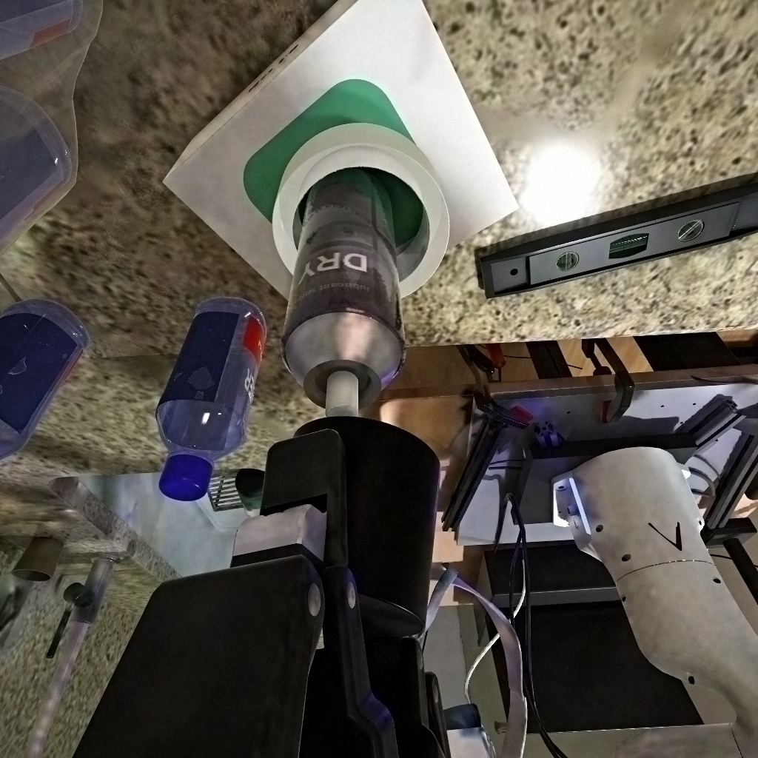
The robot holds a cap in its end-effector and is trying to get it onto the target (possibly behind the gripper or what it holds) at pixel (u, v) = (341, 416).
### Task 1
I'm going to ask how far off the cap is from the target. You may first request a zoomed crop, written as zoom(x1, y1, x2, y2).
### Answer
zoom(270, 330, 480, 540)
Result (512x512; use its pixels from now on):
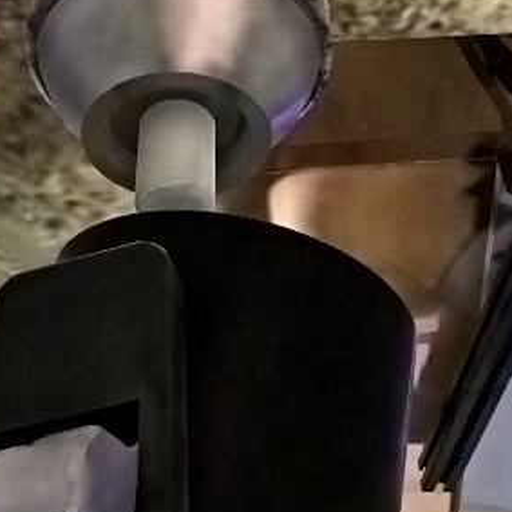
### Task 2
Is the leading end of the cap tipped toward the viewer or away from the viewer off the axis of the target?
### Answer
toward
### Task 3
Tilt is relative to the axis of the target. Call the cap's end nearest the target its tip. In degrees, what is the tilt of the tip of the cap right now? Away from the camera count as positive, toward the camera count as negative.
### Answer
-3°
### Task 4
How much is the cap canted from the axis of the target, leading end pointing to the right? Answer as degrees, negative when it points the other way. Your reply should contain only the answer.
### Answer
12
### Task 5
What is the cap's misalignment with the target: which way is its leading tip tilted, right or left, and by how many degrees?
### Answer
Right, 12 degrees
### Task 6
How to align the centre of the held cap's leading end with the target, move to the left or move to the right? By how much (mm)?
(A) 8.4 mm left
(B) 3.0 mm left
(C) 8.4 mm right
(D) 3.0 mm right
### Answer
A
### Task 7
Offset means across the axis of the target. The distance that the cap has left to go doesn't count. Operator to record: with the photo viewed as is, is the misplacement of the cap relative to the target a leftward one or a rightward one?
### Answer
Rightward
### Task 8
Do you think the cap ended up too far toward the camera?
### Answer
No
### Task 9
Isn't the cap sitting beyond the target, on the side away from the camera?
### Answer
Yes
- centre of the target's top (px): (174, 210)
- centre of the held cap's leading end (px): (231, 319)
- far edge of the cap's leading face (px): (228, 401)
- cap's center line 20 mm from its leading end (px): (200, 455)
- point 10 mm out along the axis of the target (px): (172, 266)
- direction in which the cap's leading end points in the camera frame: [0.18, -0.75, 0.64]
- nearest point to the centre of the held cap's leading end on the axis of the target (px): (170, 311)
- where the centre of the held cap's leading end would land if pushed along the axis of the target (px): (230, 218)
